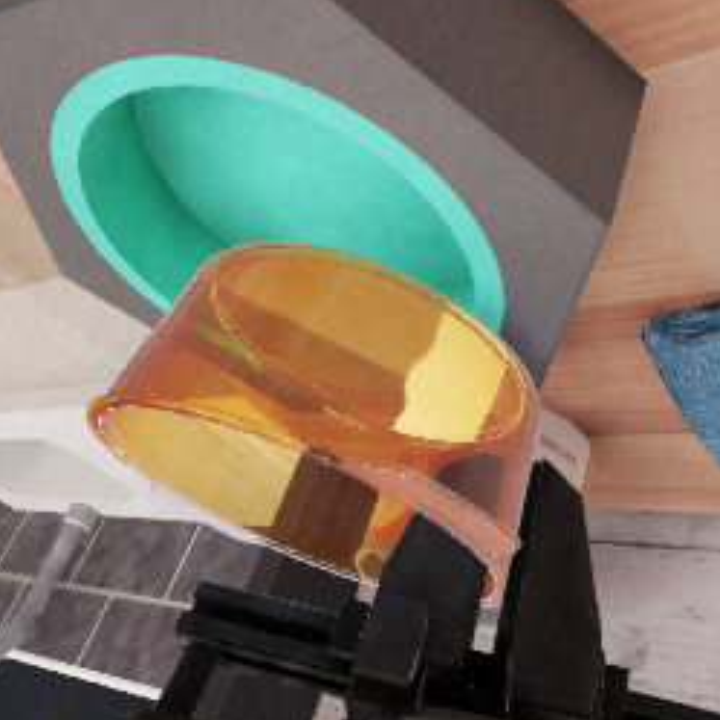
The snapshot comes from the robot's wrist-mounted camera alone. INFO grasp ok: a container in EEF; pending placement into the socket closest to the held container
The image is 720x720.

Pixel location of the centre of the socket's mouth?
(275, 259)

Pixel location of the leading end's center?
(369, 352)

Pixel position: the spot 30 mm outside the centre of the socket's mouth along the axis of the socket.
(213, 380)

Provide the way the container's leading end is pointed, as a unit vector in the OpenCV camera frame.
[0.36, -0.84, 0.40]

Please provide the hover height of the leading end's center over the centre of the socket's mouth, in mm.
3.9 mm

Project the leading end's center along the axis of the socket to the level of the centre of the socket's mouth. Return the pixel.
(375, 338)

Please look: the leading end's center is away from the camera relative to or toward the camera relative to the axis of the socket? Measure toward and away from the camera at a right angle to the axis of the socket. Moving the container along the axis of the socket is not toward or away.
away

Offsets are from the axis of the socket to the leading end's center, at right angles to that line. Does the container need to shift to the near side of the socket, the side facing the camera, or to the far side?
near

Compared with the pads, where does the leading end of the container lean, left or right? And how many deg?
right, 6 deg

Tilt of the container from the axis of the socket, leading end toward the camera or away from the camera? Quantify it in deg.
toward, 5 deg
